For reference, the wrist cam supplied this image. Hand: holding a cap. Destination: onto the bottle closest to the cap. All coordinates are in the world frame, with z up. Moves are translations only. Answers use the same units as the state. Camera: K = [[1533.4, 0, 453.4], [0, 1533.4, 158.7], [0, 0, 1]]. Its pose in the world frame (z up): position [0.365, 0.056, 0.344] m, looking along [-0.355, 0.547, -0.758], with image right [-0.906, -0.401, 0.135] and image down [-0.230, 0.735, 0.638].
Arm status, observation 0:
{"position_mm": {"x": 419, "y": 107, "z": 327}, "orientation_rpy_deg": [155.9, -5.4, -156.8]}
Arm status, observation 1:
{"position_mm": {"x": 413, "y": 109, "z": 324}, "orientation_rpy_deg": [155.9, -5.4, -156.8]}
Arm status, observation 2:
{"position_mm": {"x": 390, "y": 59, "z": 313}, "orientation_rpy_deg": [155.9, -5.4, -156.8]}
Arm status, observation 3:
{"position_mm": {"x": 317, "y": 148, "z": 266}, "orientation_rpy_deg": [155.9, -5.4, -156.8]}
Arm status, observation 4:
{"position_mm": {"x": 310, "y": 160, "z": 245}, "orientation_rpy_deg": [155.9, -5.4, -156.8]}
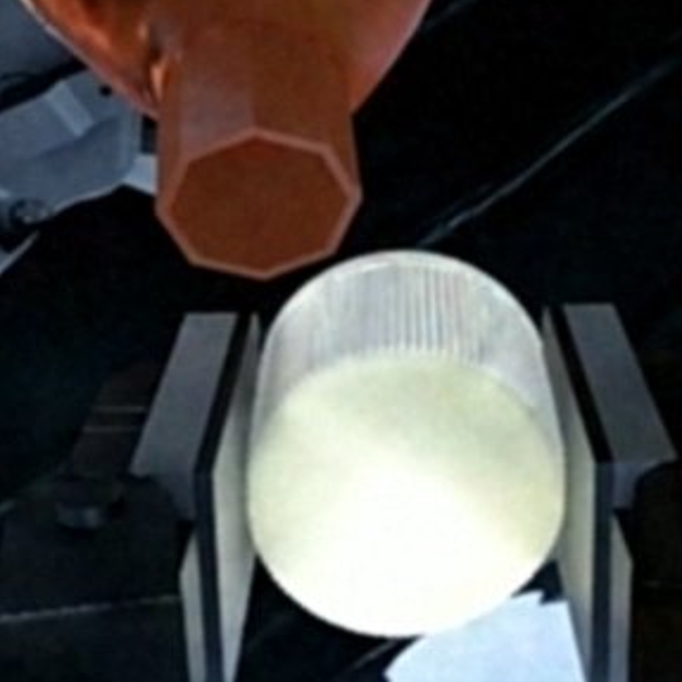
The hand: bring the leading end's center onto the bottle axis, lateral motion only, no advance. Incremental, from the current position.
{"x": 13, "y": 5, "z": 0}

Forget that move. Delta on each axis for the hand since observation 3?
{"x": -7, "y": 12, "z": -21}

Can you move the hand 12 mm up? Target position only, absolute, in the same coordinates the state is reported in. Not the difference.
{"x": 310, "y": 160, "z": 257}
